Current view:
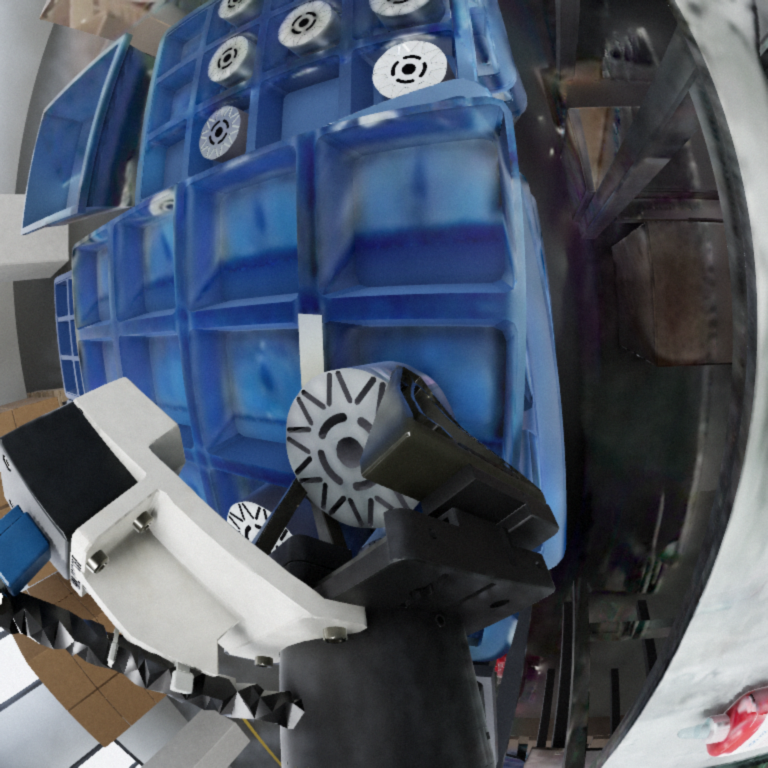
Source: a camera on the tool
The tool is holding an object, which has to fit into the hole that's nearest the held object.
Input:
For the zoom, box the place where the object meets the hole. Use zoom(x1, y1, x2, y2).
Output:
zoom(230, 210, 590, 570)
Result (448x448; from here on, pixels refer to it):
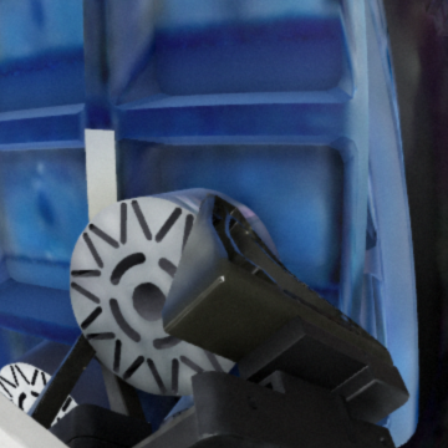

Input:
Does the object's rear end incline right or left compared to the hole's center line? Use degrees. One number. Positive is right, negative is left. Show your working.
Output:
Leading end at (198, 275)
30 mm back along its center line: (163, 294)
If it were straight, that would be at (169, 301)
The difference has a component of 5.2 px left
At about 2.45 px/mm, that's 5.2 / 2.45 = 2.1 mm
Its rear end leans asin(2.1 / 30) = 4° that way, so its leading end points right
Answer: -4

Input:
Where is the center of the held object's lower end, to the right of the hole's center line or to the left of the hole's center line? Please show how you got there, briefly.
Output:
Leading end at (198, 275), hole at (228, 252)
Gap along the axis ≈ 7.9 mm
Pushed straight in, it lands at (205, 269)
Its miss has a component of 22.9 px left
Scale that way ≈ 2.17 px/mm
Offset = 22.9 / 2.17 = 10.6 mm
Answer: left

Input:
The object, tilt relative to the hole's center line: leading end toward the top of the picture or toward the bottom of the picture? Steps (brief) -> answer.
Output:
Leading end at (198, 275)
30 mm back along its center line: (163, 294)
If it were straight, that would be at (169, 301)
The difference has a component of 6.1 px toward the top of the picture
At about 2.45 px/mm, that's 6.1 / 2.45 = 2.5 mm
Its rear end leans asin(2.5 / 30) = 5° that way, so its leading end points toward the bottom of the picture
Answer: down

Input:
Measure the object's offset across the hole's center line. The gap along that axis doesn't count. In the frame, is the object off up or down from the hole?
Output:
down
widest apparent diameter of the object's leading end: 172 px
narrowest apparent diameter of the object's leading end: 150 px
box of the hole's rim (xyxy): [112, 135, 358, 369]
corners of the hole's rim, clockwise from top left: (112, 138), (358, 135), (346, 369), (128, 338)
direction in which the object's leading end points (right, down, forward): [0.45, -0.13, 0.89]
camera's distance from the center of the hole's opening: 20.2 cm
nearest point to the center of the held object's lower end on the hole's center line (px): (222, 258)
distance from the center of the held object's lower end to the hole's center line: 13.9 mm
